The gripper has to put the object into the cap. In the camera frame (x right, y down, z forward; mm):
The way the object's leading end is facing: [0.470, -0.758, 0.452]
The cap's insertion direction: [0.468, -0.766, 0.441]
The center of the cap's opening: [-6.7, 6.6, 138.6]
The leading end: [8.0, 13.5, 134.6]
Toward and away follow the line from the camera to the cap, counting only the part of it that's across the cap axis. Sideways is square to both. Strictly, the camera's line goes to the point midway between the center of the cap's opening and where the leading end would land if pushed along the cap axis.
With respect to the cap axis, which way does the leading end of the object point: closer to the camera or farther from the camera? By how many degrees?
1° farther

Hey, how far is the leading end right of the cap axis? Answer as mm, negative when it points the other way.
16.3

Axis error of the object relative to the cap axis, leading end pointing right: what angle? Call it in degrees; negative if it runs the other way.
0
